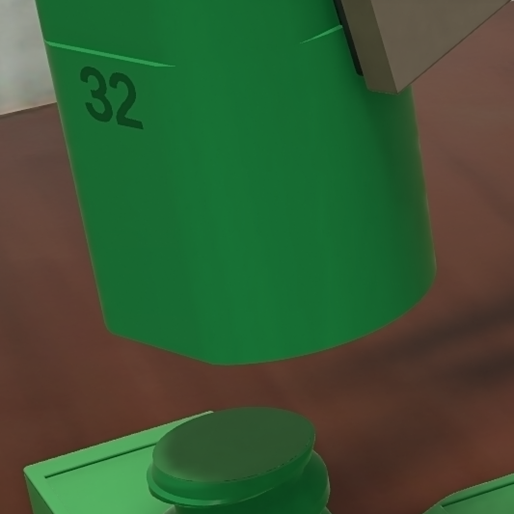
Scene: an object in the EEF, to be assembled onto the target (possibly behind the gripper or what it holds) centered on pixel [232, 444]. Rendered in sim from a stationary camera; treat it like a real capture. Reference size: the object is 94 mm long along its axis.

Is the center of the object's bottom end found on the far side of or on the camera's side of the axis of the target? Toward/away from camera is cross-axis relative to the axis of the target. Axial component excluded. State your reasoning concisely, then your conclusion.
Leading end at (269, 286), target at (232, 444)
Gap along the axis ≈ 22.9 mm
Pushed straight on, it lands at (297, 448)
Its miss has a component of 15.4 px towards the camera
Scale that way ≈ 3.4 px/mm
Offset = 15.4 / 3.4 = 4.5 mm
=> Camera's side

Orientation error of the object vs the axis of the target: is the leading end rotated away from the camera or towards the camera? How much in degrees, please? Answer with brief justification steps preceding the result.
If it were straight, the object would be seen about 68° from end-on
It's seen about 66° from end-on
Its top leans 68 - 66 = 2° towards the camera, so its leading end points away from the camera
=> Away, 2 deg

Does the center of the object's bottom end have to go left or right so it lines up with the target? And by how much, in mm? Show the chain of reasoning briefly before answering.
Leading end at (269, 286), target at (232, 444)
Gap along the axis ≈ 22.9 mm
Pushed straight on, it lands at (297, 448)
Its miss has a component of 62.6 px right
Scale that way ≈ 7.69 px/mm
Offset = 62.6 / 7.69 = 8.1 mm
=> Left, 8.1 mm
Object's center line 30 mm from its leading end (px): (229, 58)
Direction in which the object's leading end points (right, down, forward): [0.12, 0.86, 0.50]
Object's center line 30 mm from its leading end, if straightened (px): (230, 55)
